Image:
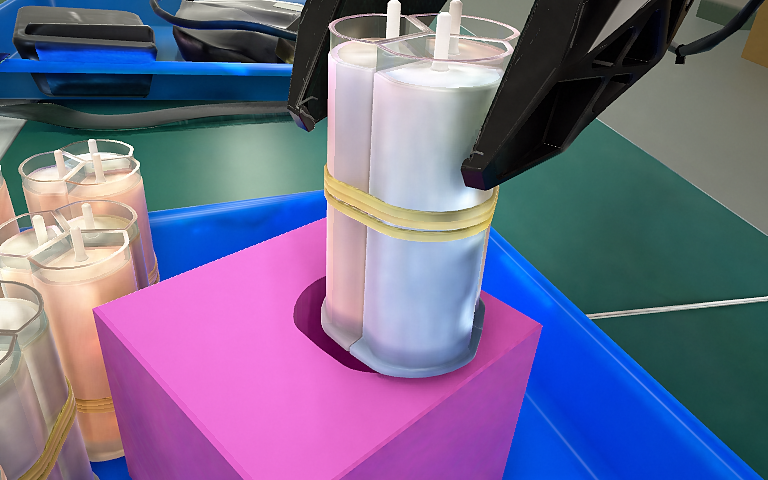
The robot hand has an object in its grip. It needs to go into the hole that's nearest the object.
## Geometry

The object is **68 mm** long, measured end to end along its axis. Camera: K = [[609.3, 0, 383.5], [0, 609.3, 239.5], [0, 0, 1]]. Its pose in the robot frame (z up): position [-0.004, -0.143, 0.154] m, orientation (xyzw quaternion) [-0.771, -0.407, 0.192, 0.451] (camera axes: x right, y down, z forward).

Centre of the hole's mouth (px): [377, 313]
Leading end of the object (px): [405, 317]
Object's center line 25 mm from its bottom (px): [413, 224]
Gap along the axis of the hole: 1 mm
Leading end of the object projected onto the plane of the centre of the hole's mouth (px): [404, 322]
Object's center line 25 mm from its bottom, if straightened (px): [416, 223]
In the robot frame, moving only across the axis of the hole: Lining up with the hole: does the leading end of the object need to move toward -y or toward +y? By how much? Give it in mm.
3 mm -y
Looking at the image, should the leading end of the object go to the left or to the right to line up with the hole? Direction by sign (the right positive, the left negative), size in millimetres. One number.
-6
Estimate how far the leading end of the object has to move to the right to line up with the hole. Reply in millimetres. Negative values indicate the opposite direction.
-6
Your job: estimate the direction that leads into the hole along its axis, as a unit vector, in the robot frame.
[0.00, 0.00, -1.00]
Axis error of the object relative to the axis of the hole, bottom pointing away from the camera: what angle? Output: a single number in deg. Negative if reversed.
1
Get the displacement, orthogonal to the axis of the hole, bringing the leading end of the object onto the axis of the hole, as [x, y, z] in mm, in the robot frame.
[-5.9, -3.4, 0.0]
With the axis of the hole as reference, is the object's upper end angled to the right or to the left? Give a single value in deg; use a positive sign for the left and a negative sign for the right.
1
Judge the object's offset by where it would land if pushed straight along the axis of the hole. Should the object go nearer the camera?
No
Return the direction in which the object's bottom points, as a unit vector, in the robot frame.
[0.01, 0.02, -1.00]
